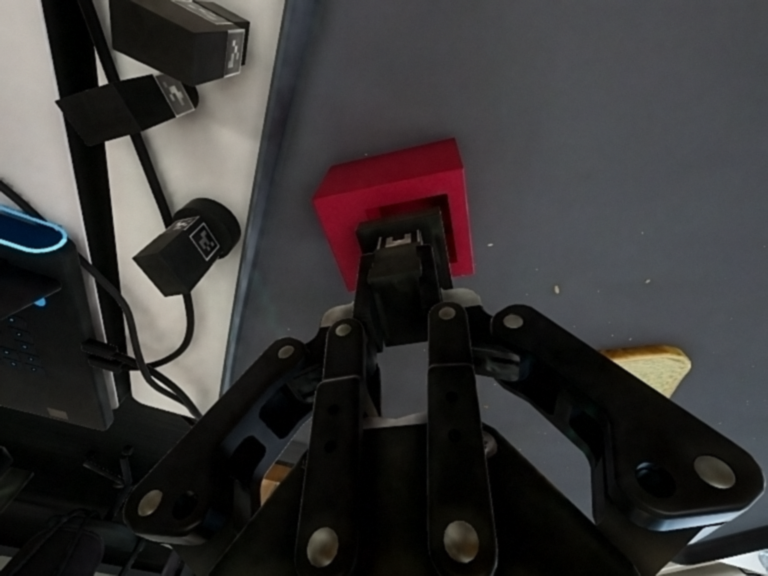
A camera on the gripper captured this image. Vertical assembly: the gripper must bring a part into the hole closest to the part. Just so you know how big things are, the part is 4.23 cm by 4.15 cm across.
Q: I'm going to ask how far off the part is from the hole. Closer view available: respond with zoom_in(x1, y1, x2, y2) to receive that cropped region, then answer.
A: zoom_in(300, 160, 550, 410)
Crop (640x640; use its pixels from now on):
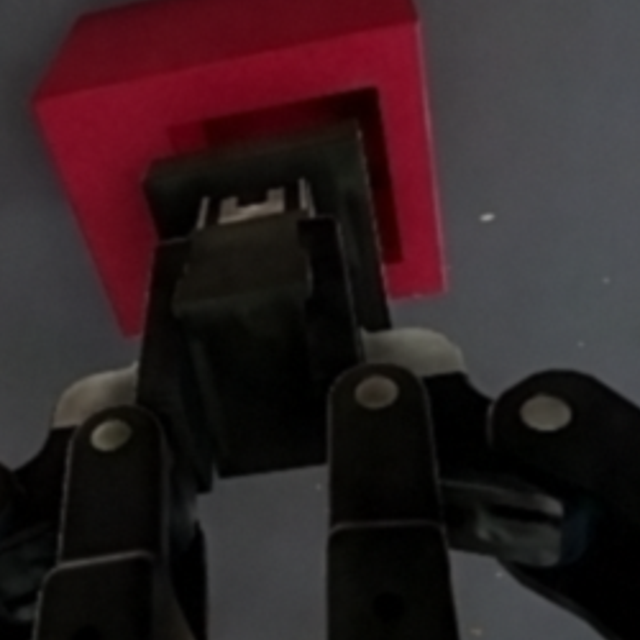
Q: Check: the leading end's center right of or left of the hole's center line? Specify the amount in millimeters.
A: left, 3.2 mm
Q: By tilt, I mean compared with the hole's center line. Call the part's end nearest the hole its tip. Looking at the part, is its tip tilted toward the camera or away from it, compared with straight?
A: away
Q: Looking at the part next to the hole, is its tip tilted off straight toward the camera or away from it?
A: Its tip is tilted off away from the camera.
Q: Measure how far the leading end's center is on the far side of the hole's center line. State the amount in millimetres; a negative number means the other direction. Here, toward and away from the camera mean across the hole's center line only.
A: 4.0
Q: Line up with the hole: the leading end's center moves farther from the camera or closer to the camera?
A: closer
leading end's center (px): (273, 231)
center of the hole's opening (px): (289, 197)
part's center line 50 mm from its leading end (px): (265, 353)
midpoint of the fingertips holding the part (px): (255, 275)
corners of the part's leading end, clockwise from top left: (152, 158), (358, 115), (388, 300), (200, 332)
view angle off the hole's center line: 30.6°
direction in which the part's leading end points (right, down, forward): [0.08, -0.49, 0.87]
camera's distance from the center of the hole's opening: 18.8 cm
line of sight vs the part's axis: 22.9°
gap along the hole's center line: 7.4 mm
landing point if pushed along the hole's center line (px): (274, 213)
